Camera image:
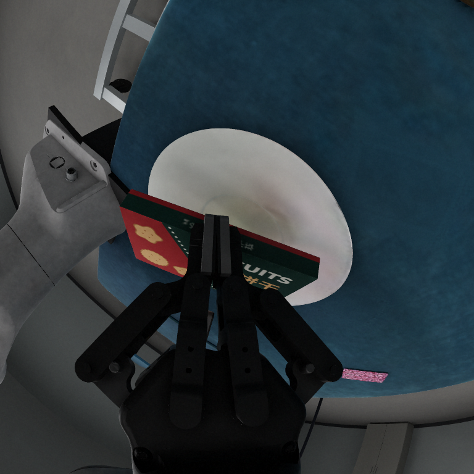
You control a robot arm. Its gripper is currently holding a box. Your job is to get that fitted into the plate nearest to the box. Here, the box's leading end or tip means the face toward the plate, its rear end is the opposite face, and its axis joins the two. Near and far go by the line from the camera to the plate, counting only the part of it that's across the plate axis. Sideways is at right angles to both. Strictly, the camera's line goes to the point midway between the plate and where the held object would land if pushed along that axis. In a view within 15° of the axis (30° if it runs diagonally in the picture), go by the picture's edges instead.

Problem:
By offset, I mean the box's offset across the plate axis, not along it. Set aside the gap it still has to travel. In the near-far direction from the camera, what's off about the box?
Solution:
It's too near the camera.
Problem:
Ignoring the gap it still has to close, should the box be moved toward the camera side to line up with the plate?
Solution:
No
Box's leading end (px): (214, 250)
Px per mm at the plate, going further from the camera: 0.7
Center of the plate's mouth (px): (236, 241)
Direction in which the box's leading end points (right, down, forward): [0.28, -0.81, 0.52]
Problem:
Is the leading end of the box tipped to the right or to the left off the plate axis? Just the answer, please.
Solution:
Left
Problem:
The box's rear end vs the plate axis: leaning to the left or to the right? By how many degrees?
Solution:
Right, 13°
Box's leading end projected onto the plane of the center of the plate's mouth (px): (231, 226)
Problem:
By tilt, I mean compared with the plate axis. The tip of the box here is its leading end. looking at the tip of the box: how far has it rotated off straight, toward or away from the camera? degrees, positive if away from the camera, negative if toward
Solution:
-9°
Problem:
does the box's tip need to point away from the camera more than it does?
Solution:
yes
